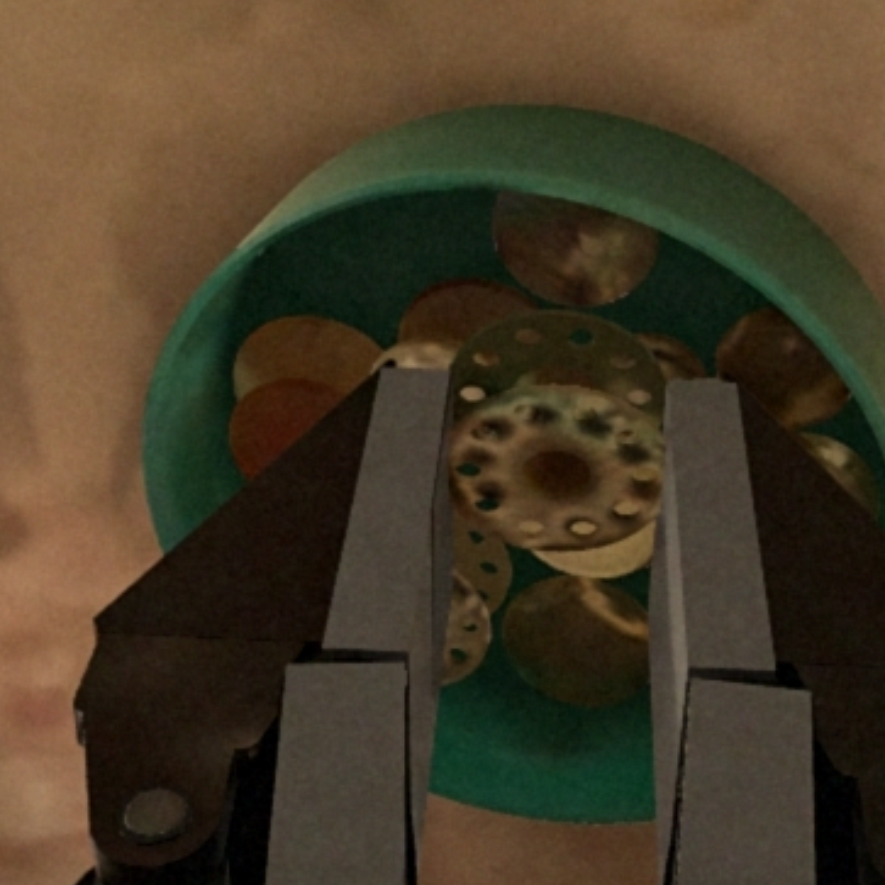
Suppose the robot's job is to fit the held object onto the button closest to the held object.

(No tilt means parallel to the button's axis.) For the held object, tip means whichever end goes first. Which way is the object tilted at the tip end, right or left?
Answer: Left

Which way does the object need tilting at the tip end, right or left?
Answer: Right

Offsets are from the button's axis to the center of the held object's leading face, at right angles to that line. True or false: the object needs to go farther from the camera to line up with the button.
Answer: False

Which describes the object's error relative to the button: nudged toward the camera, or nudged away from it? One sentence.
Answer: It's nudged away from the camera.

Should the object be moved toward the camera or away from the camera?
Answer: toward the camera

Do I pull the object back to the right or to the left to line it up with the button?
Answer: left

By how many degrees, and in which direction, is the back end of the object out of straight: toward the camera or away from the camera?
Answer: 5°, away from the camera
